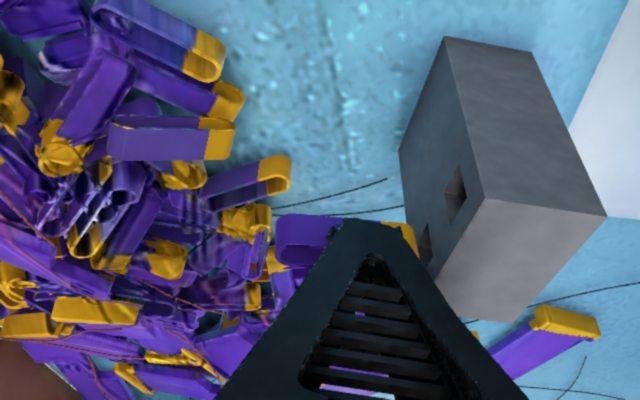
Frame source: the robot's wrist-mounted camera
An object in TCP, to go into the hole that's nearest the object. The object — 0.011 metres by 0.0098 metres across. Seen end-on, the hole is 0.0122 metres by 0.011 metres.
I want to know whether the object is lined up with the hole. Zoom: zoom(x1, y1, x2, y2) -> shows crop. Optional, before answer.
zoom(270, 160, 470, 360)
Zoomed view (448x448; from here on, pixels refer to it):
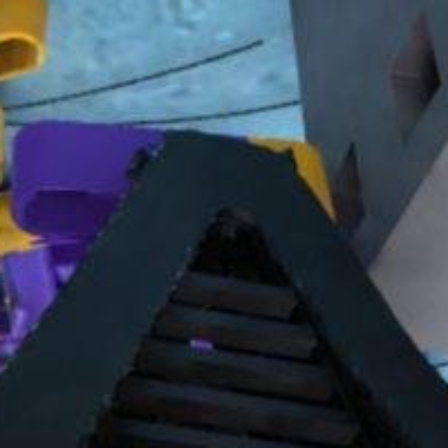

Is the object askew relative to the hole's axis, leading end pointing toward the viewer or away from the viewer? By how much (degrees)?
3 deg away

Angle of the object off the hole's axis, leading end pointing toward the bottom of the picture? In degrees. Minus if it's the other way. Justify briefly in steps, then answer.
Leading end at [327, 201]
30 mm back along its center line: [94, 181]
If it were straight, that would be at [94, 168]
The difference has a component of 12.9 px toward the bottom of the picture
At about 8.15 px/mm, that's 12.9 / 8.15 = 1.6 mm
Its tail end leans asin(1.6 / 30) = 3° that way, so its leading end points toward the top of the picture
=> -3

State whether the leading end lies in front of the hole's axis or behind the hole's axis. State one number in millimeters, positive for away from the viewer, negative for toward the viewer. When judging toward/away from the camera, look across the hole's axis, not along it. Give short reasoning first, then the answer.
Leading end at [327, 201], hole at [344, 203]
Gap along the axis ≈ 3.4 mm
Pushed straight in, it lands at [352, 204]
Its miss has a component of 7.8 px toward the viewer
Scale that way ≈ 2.56 px/mm
Offset = 7.8 / 2.56 = 3.0 mm
=> -3.0
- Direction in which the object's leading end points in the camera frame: [0.98, 0.09, 0.17]
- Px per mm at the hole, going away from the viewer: 2.5
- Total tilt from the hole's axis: 4 deg
